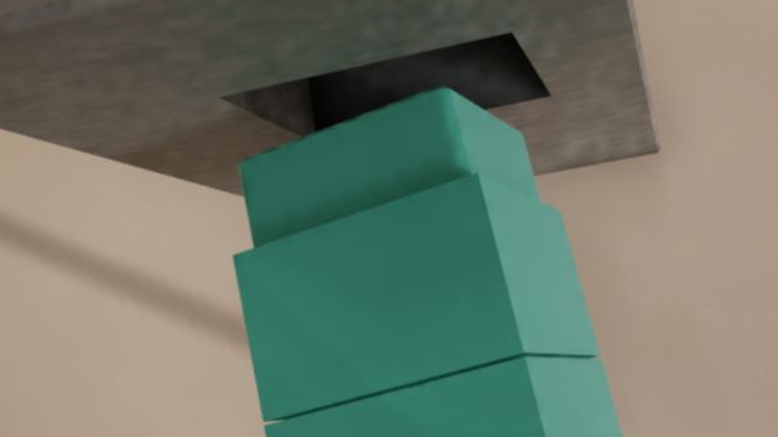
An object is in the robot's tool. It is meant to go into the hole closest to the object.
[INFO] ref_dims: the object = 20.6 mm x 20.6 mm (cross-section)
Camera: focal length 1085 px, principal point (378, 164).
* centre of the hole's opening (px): (399, 96)
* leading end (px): (386, 145)
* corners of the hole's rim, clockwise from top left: (218, 97), (511, 32), (551, 96), (317, 144)
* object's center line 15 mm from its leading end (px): (427, 320)
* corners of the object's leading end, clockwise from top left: (232, 161), (445, 81), (524, 131), (341, 194)
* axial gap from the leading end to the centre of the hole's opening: 3.7 mm
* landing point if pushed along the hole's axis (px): (379, 102)
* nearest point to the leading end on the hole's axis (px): (406, 140)
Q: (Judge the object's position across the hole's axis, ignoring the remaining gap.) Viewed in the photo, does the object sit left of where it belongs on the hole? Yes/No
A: Yes
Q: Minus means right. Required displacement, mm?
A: -1.7 mm
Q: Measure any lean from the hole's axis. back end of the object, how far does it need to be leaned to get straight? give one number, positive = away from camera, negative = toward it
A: +6°
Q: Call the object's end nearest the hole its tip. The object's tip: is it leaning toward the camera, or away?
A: away
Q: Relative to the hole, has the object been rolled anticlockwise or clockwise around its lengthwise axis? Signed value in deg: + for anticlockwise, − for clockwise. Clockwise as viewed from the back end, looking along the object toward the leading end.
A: 9
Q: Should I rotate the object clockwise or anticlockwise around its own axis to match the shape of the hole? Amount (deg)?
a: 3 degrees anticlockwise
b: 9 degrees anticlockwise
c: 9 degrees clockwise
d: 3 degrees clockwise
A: c
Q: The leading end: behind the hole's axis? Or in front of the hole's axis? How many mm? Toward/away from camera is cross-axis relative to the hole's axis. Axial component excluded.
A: 0.9 mm behind
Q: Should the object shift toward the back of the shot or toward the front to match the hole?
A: Toward the front
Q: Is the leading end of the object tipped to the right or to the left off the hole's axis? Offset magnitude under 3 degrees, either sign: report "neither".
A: left
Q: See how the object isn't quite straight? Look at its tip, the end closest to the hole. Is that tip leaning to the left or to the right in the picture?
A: Left
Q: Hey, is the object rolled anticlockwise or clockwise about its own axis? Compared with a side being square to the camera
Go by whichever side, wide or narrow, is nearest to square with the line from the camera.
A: anticlockwise
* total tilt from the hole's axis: 7 degrees
